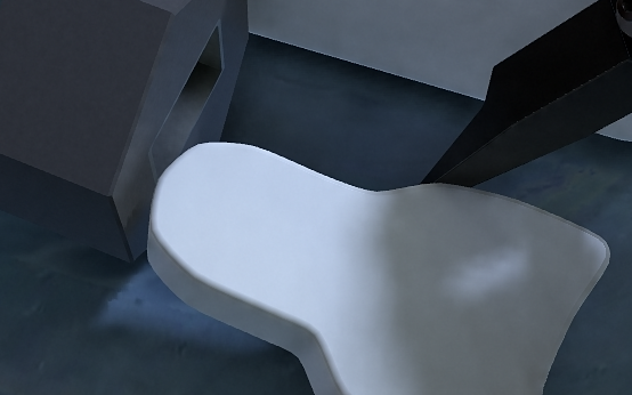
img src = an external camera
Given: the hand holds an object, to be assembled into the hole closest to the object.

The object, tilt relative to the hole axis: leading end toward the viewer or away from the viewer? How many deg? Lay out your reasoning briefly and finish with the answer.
If it were straight, the object would be seen about 75° from end-on
It's seen about 83° from end-on
Its tail end leans 83 - 75 = 8° away from the viewer, so its leading end points toward the viewer
Answer: Toward, 8°
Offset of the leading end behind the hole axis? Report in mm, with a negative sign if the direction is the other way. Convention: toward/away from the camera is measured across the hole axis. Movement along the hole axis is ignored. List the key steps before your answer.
Leading end at (156, 195), hole at (188, 107)
Gap along the axis ≈ 2.8 mm
Pushed straight in, it lands at (142, 189)
Its miss has a component of 12.3 px toward the viewer
Scale that way ≈ 1.37 px/mm
Offset = 12.3 / 1.37 = 9.0 mm
Answer: -9.0
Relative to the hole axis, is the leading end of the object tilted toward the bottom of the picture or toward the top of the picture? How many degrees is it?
Up, 3°
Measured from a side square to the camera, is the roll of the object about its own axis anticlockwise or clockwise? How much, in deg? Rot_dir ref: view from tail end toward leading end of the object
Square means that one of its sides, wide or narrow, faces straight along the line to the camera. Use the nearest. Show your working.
Across its leading end, its midline runs from (141, 222) to (170, 168)
Square to the camera, that would run from (142, 224) to (169, 166)
So it's rolled about 20° clockwise
Answer: Clockwise, 20°
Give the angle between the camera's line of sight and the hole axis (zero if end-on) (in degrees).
75°
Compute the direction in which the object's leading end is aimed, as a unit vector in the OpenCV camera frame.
[-0.91, -0.42, 0.00]
